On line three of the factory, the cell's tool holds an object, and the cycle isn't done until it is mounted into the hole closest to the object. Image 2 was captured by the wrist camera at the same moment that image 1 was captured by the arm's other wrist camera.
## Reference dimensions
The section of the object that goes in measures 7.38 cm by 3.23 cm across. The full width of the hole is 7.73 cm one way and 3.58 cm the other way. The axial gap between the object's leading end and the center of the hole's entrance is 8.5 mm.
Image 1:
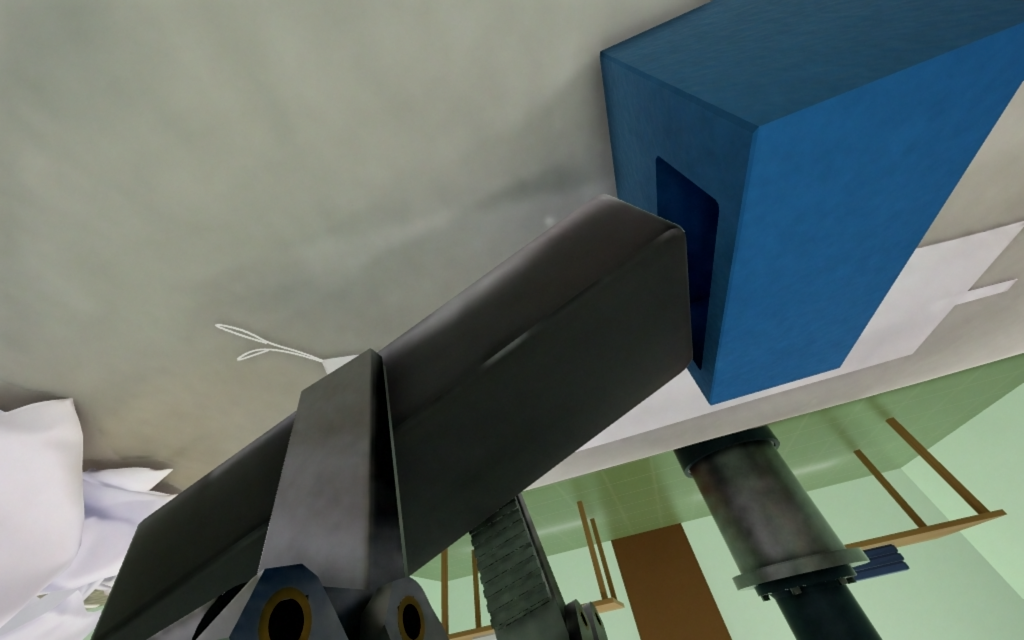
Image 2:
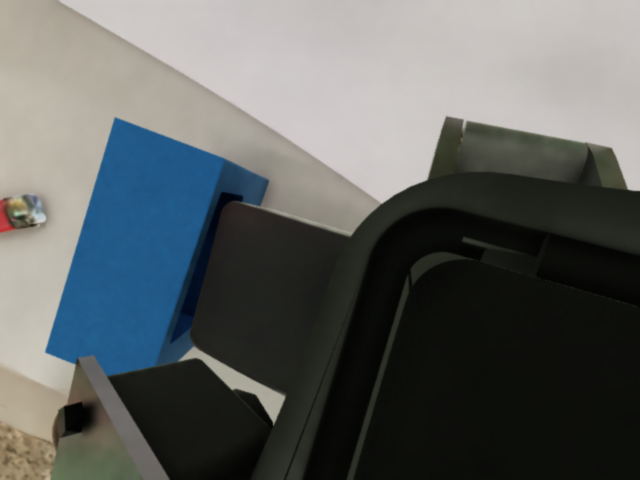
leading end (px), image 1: (657, 283)
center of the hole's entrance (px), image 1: (680, 274)
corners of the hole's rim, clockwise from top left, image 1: (655, 150), (720, 203), (701, 372), (660, 311)
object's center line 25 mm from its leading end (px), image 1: (601, 324)
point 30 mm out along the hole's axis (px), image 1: (599, 303)
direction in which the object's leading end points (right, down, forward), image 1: [0.81, -0.58, 0.04]
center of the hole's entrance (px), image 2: (209, 264)
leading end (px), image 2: (225, 269)
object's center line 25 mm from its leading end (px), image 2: (265, 286)
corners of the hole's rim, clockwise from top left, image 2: (221, 191), (244, 195), (201, 320), (168, 345)
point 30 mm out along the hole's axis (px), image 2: (263, 284)
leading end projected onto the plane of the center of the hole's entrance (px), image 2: (209, 264)
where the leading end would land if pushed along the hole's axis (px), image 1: (681, 275)
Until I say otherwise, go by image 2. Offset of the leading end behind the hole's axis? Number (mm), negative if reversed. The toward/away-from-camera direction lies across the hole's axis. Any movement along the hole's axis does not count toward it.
-0.2
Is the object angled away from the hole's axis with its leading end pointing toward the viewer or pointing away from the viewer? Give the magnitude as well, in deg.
19° away
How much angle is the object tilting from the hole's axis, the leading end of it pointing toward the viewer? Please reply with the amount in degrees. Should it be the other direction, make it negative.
-19
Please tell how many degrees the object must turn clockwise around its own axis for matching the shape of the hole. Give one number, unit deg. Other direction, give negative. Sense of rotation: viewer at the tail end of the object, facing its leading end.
0
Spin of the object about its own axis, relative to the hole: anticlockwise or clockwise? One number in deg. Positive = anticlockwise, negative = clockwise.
0
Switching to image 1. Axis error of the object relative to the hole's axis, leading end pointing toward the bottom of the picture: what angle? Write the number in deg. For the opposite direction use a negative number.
-17
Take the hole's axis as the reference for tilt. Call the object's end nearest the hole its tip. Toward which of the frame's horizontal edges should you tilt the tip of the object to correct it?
Toward the bottom edge
